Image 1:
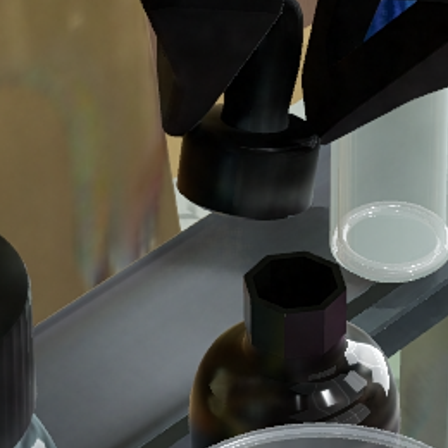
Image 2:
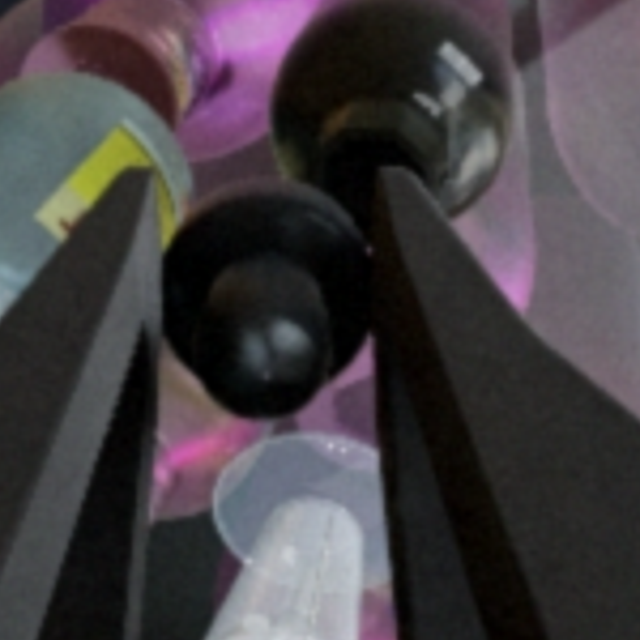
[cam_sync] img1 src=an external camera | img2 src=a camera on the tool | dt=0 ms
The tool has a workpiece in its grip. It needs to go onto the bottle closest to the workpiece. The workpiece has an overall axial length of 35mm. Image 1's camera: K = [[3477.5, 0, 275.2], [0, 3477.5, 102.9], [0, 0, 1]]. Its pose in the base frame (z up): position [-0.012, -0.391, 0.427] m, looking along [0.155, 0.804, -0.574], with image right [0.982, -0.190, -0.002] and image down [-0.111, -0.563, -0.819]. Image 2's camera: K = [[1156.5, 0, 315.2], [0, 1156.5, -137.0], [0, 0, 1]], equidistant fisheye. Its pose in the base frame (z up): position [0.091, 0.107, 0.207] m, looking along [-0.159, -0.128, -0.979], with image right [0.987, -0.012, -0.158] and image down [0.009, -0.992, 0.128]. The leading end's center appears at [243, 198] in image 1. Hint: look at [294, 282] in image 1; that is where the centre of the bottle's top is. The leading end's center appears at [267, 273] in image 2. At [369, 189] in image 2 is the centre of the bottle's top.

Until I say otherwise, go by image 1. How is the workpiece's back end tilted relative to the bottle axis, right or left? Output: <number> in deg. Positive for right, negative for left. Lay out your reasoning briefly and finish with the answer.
Leading end at [243, 198]
20 mm back along its center line: [259, 80]
If it were straight, that would be at [242, 95]
The difference has a component of 16.9 px right
At about 6.36 px/mm, that's 16.9 / 6.36 = 2.7 mm
Its back end leans asin(2.7 / 20) = 8° that way, so its leading end points left
Answer: 8
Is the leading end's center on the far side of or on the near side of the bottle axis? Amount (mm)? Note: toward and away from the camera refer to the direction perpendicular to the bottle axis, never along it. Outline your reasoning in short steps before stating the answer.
Image 1: leading end at [243, 198], bottle at [294, 282]
Image 2: leading end at [267, 273], bottle at [369, 189]
Let g be the gap along the axis, d the offset away from image 1's camera, and s the offset to the right in image 1
s ≈ -8.2 mm
In image 1 it looks 13.4 mm out along the axis: 0.79 g + 0.61 d + 0.01 s = 13.4
In image 2 it looks 12.0 mm out along the axis: 0.41 g - 0.91 d - 0.06 s = 12.0
Solving: g = 19.9 mm, d = -3.7 mm
Answer: 3.7 mm to the near side
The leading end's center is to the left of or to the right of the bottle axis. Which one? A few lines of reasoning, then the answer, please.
Leading end at [243, 198], bottle at [294, 282]
Gap along the axis ≈ 19.9 mm
Pushed straight on, it lands at [244, 296]
Its miss has a component of 50.4 px left
Scale that way ≈ 6.12 px/mm
Offset = 50.4 / 6.12 = 8.2 mm
Answer: left
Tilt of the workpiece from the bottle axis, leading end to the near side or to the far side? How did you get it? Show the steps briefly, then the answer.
If it were straight, the workpiece would be seen about 53° from end-on
It's seen about 70° from end-on
Its back end leans 70 - 53 = 17° to the far side, so its leading end points to the near side
Answer: near side
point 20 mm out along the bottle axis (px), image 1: [294, 183]
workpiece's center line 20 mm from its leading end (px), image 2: [264, 323]
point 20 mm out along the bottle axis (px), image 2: [348, 262]
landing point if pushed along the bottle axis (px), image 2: [299, 200]
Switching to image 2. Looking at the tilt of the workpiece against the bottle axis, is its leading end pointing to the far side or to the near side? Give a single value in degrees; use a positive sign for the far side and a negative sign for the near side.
17
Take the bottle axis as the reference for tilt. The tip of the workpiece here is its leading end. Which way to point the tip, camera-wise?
Toward the camera.
